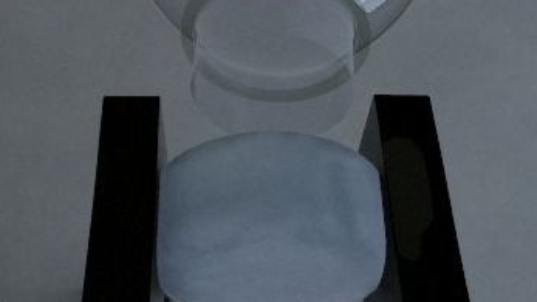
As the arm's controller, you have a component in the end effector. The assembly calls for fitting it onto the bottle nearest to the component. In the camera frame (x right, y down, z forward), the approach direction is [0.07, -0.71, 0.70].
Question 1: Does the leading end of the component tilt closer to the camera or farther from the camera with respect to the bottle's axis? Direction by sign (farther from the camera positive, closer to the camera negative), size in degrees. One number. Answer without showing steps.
-5
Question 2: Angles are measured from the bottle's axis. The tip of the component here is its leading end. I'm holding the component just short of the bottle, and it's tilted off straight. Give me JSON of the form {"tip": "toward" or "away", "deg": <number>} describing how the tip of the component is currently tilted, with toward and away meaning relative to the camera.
{"tip": "toward", "deg": 5}
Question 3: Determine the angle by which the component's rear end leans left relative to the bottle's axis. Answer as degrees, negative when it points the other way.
-4
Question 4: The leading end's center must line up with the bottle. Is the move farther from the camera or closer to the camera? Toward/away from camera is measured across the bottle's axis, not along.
Closer
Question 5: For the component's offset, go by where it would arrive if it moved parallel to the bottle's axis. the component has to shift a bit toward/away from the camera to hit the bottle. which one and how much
toward, 2.0 mm
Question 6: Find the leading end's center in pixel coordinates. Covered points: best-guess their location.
[267, 192]
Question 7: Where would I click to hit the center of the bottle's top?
[272, 92]
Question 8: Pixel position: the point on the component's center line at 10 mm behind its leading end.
[269, 268]
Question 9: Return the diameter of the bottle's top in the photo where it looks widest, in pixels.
165 px
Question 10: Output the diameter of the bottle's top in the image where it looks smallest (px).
109 px
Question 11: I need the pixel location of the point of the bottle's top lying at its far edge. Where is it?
[269, 143]
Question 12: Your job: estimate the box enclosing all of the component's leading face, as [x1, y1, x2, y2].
[153, 128, 381, 242]
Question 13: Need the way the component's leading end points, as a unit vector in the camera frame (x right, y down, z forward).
[-0.01, -0.77, 0.64]
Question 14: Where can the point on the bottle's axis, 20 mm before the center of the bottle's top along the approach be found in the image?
[265, 218]
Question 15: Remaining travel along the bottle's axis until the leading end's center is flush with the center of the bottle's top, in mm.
14.8 mm
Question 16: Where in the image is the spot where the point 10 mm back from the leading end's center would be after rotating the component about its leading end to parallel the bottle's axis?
[263, 264]
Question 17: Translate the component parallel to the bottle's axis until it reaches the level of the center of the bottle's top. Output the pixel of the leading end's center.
[272, 102]
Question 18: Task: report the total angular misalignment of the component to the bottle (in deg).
7°
